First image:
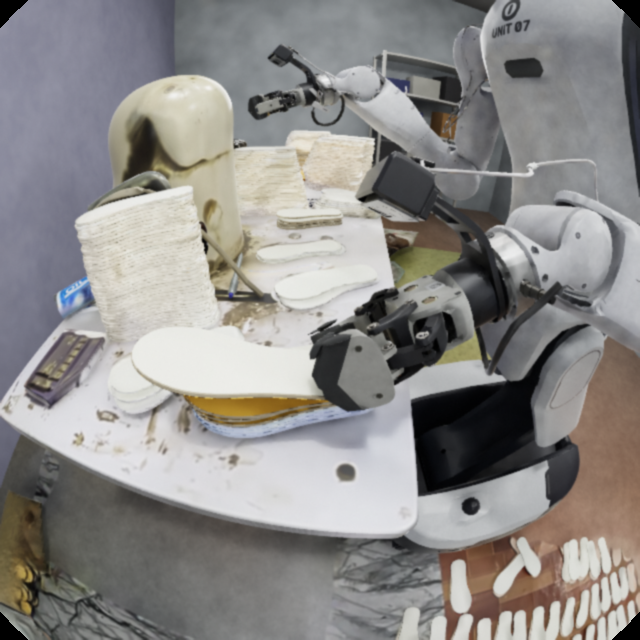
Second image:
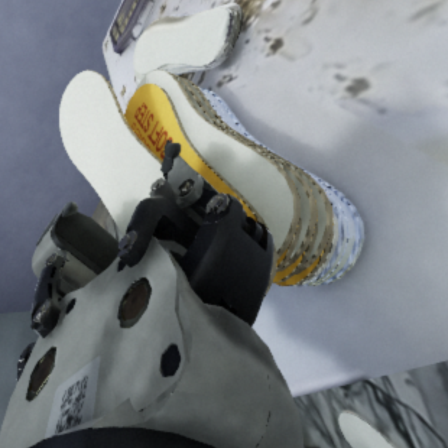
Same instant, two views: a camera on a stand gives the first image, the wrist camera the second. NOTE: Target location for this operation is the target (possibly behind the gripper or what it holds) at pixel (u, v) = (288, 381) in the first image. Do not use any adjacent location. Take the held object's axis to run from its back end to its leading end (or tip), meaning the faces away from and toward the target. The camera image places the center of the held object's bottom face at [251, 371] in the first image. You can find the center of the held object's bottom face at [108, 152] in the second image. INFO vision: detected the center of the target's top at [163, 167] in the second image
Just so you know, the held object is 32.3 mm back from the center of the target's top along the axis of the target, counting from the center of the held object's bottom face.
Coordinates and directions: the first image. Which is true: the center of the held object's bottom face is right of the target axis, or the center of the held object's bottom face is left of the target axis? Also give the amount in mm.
29 mm left

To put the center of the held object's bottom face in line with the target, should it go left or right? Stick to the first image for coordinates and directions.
Right

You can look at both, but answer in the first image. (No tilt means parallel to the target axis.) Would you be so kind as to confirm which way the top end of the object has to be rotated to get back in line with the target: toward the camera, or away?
Toward

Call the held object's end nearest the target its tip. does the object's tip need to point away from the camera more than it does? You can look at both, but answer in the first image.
yes

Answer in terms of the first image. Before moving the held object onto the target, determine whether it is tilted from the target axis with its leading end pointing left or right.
Left

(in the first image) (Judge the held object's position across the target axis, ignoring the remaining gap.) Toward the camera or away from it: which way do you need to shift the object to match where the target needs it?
Away

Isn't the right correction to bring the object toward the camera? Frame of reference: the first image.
No
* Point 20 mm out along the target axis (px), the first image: [287, 366]
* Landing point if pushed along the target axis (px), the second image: [143, 158]
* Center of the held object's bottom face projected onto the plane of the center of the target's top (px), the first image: [257, 395]
